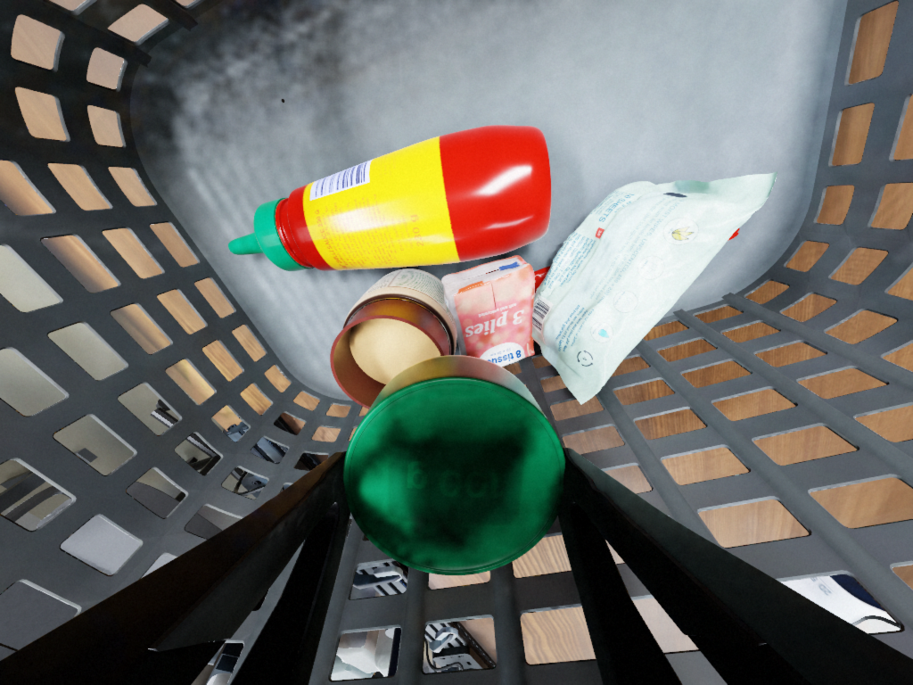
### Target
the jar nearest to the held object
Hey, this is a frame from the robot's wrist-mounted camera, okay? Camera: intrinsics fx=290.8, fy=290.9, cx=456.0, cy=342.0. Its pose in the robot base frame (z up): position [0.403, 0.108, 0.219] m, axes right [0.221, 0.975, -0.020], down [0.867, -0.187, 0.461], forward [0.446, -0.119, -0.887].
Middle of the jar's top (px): (389, 369)
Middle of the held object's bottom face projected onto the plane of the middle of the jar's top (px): (457, 376)
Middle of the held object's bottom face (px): (455, 441)
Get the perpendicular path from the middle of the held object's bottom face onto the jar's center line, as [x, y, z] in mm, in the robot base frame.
[-11.6, -32.7, 0.0]
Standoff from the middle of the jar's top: 43.1 mm
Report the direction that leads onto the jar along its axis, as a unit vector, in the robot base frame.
[0.00, 0.00, -1.00]
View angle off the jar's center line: 35°
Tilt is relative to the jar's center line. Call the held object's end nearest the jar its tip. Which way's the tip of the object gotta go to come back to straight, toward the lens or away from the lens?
Toward
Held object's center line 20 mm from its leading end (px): (455, 475)
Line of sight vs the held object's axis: 30°
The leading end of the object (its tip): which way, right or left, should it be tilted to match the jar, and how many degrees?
Left, 2°
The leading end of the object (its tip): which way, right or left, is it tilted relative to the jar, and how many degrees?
Right, 2°
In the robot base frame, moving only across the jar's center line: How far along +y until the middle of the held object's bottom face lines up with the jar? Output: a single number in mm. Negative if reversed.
-32.7
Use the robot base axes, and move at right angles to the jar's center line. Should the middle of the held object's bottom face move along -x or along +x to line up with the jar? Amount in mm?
-x, 11.6 mm
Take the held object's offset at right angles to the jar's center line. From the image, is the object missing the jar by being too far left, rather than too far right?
No
